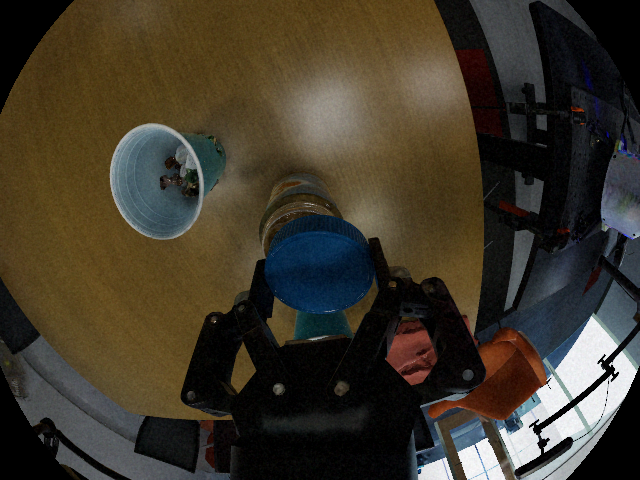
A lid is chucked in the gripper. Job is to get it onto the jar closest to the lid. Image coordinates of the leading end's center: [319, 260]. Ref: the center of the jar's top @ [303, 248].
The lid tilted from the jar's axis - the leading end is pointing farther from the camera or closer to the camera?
Closer
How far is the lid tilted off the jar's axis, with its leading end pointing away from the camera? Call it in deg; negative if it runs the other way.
-4.7
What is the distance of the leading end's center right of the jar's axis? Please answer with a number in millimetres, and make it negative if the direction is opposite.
11
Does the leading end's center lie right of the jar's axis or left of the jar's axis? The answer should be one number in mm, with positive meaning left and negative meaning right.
-11
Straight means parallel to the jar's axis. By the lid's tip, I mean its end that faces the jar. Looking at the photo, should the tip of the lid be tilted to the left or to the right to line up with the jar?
To the left.
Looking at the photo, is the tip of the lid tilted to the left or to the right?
To the right.
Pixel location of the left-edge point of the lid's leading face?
[269, 261]
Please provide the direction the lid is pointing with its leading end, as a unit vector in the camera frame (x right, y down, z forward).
[0.02, -0.54, 0.84]
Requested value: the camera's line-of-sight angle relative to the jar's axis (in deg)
29.7
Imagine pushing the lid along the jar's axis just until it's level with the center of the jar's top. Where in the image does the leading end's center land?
[317, 247]
